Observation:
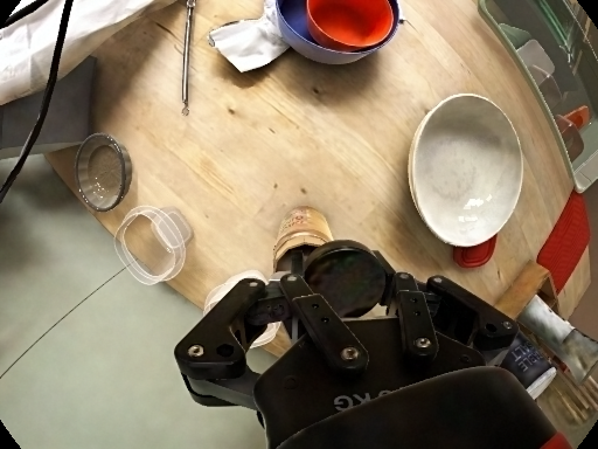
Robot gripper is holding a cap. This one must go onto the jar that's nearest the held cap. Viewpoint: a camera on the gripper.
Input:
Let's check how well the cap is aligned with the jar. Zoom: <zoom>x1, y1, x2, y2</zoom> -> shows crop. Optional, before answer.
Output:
<zoom>250, 190, 450, 390</zoom>
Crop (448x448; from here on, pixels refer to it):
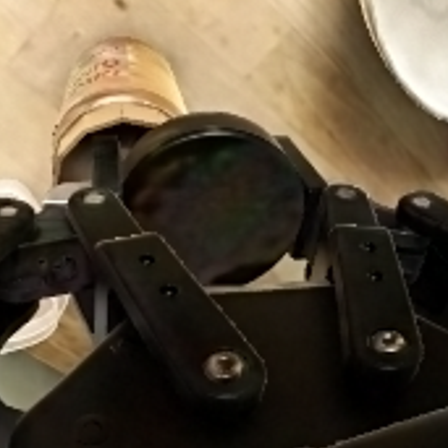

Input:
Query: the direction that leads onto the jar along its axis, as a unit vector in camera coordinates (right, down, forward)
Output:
[-0.01, -0.29, 0.96]

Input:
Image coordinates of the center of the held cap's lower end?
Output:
(204, 192)

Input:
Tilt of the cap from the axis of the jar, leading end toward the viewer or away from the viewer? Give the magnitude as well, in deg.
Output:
toward, 0.2°

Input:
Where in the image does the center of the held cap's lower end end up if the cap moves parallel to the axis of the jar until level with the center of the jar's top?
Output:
(199, 179)

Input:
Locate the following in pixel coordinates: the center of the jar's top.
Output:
(127, 186)

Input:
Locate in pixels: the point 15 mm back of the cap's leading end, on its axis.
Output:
(213, 222)

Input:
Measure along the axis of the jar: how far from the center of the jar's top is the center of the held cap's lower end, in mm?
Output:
8.2 mm
